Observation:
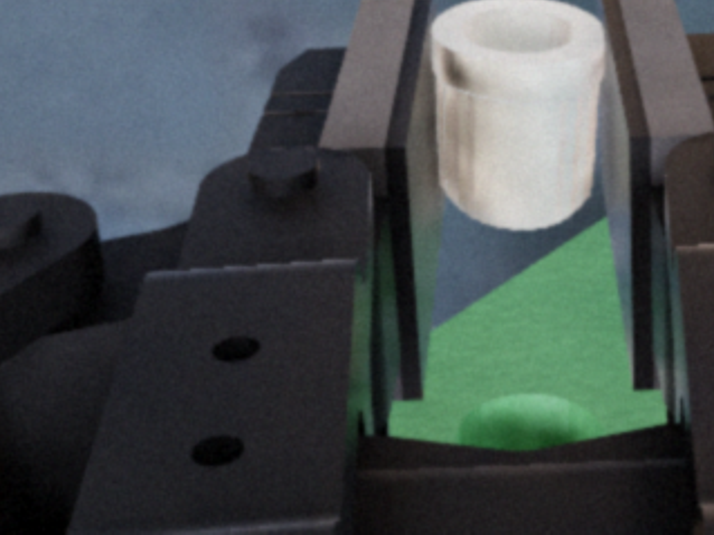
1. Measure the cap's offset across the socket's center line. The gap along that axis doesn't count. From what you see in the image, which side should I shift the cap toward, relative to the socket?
The right

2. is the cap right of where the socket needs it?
no

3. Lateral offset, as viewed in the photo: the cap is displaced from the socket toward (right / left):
Left

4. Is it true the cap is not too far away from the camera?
Yes

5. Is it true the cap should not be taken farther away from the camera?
No
